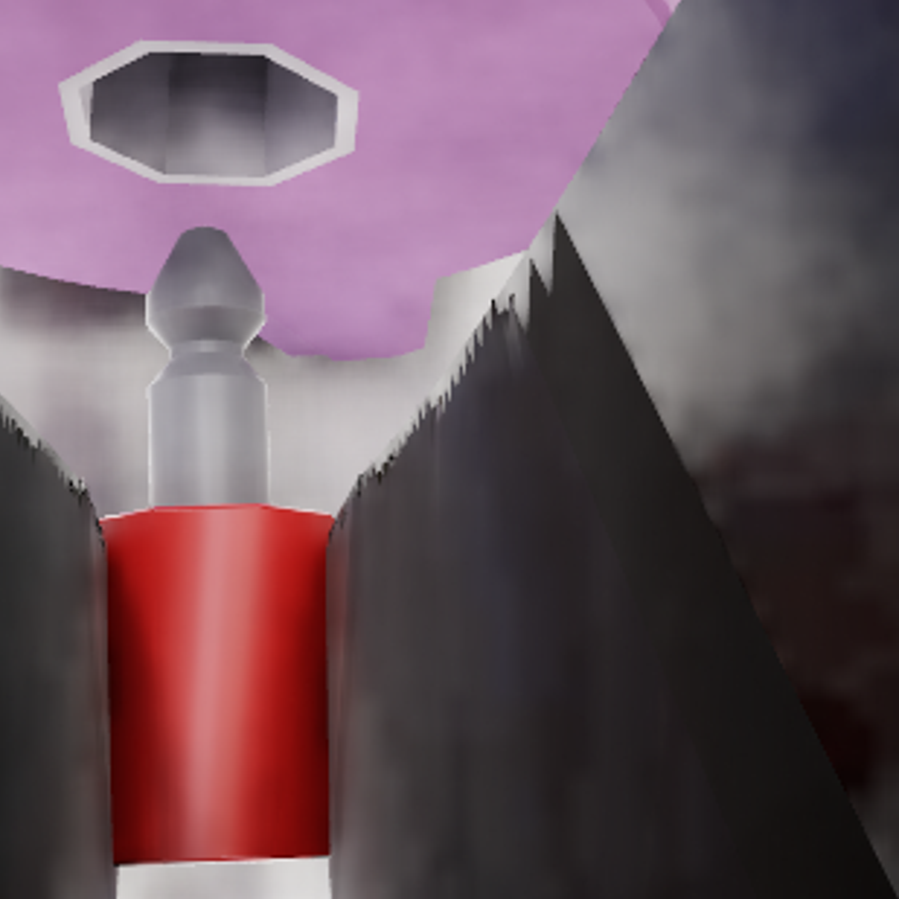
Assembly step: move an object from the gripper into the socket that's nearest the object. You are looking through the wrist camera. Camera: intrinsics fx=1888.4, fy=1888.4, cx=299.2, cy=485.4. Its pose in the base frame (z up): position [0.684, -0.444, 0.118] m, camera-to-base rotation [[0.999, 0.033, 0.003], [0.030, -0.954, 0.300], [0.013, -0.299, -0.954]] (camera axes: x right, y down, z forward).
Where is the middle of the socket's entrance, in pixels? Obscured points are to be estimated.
(210, 118)
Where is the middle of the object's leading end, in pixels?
(203, 231)
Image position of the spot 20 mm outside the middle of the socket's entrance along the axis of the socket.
(193, 503)
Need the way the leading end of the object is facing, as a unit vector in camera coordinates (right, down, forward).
[-0.03, -0.98, 0.18]
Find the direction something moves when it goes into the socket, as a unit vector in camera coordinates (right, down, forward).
[0.02, -0.95, 0.30]
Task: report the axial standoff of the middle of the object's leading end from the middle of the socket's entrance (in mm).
4.3
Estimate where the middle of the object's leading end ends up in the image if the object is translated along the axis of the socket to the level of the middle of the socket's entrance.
(206, 154)
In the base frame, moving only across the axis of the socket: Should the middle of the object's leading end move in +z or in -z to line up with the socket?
+z
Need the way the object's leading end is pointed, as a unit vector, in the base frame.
[-0.07, 0.99, 0.13]
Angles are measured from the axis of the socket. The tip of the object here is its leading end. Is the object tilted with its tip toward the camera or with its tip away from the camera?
It's tilted 7.1° with its tip toward the camera.
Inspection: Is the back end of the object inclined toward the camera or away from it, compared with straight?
The back end is inclined 7.1° away from the camera.
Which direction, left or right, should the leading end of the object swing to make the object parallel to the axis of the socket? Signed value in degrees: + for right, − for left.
3.9
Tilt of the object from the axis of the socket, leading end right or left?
left
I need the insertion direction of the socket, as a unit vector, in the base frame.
[-0.01, 1.00, 0.00]
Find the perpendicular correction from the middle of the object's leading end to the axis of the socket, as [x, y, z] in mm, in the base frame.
[0.3, 0.0, 3.8]
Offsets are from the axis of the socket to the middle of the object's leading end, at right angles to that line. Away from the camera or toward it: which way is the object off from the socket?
away
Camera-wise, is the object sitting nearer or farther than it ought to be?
farther
